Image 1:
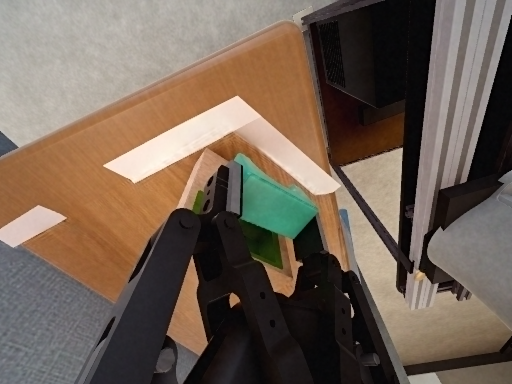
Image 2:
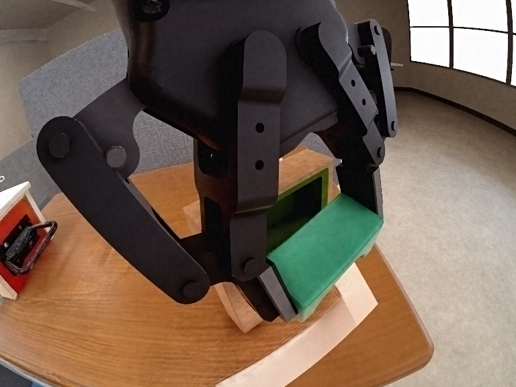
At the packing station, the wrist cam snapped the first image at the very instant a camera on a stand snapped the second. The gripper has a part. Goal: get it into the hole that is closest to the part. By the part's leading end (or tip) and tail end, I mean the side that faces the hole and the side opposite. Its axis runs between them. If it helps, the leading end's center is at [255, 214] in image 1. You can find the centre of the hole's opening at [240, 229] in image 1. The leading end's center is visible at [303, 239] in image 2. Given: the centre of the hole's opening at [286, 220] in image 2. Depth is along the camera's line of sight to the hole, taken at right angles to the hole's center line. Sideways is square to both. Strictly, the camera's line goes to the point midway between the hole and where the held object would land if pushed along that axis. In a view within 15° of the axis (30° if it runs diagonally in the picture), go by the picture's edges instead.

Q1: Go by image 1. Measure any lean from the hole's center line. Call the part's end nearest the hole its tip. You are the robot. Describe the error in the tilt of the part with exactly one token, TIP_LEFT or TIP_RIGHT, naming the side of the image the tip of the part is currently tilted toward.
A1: TIP_RIGHT
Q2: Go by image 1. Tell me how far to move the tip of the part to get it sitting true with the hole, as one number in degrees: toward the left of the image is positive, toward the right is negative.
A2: 6°
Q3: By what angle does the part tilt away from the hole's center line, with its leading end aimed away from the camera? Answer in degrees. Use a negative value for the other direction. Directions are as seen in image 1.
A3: -8
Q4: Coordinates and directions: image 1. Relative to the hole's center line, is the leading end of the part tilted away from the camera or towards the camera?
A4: Towards
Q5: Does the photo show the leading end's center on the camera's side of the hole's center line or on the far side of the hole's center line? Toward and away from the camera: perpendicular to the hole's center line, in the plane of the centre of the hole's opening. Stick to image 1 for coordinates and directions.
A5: Far side
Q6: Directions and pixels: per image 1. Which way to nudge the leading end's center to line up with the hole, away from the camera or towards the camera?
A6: Towards
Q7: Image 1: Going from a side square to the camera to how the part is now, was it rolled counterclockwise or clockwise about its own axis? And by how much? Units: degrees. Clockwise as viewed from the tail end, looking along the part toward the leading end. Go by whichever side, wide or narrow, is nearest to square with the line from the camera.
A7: Counterclockwise, 35°
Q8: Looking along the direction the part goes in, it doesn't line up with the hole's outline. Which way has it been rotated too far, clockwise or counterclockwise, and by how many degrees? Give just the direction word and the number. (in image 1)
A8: counterclockwise 9
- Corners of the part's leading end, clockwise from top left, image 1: [215, 186], [278, 215], [293, 240], [220, 212]
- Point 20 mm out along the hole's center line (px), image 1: [258, 212]
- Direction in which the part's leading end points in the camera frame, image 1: [-0.57, 0.76, 0.30]
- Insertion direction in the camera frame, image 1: [-0.61, 0.66, 0.44]
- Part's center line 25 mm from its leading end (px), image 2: [339, 269]
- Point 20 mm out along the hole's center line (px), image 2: [312, 237]
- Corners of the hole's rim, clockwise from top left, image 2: [235, 225], [322, 175], [320, 216], [245, 268]
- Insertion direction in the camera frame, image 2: [-0.60, -0.37, 0.71]
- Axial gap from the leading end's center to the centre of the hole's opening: 15 mm
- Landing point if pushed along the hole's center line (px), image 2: [284, 227]
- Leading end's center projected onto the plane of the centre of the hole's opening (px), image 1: [242, 226]
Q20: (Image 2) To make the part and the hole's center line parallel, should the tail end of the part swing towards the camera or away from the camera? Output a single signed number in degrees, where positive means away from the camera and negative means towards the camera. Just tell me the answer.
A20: -9
